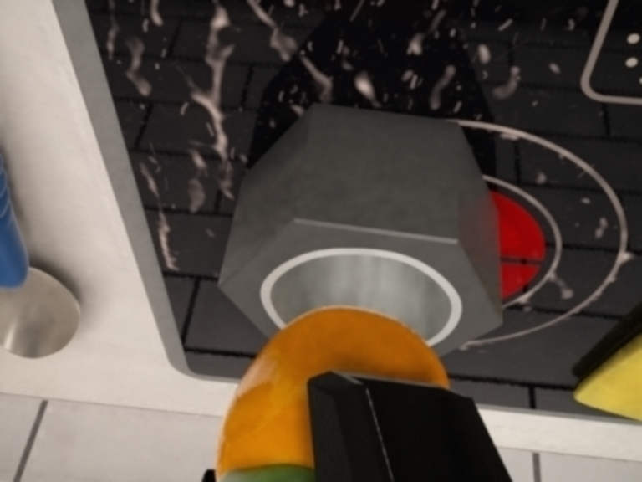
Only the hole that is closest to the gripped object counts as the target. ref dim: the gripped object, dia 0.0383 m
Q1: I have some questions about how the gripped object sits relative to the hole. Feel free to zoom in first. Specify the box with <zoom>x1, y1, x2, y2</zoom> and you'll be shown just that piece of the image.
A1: <zoom>150, 92, 540, 482</zoom>
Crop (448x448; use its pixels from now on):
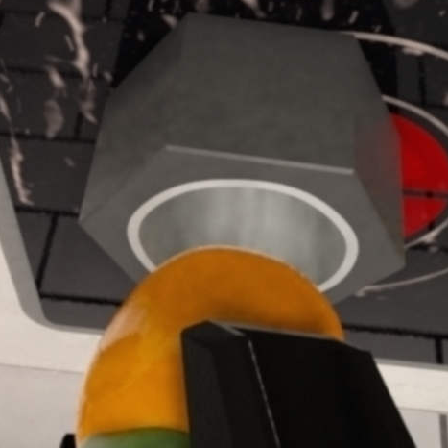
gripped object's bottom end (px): [246, 304]
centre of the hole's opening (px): [241, 247]
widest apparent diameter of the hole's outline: 209 px
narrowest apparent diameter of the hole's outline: 111 px
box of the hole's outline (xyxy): [138, 186, 346, 298]
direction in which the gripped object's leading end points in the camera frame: [0.30, -0.63, 0.72]
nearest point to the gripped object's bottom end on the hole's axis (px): [232, 334]
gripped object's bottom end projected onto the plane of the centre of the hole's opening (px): [253, 214]
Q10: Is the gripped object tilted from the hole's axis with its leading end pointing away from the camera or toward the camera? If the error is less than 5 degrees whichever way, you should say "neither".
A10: away
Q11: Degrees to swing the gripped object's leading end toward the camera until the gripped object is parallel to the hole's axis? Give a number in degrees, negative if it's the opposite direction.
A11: 11
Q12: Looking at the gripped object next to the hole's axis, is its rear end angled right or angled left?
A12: left
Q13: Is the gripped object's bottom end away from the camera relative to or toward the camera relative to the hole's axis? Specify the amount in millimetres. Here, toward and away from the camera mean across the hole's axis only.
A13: toward, 11.2 mm
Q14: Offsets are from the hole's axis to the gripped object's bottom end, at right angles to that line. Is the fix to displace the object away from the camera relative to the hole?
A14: Yes
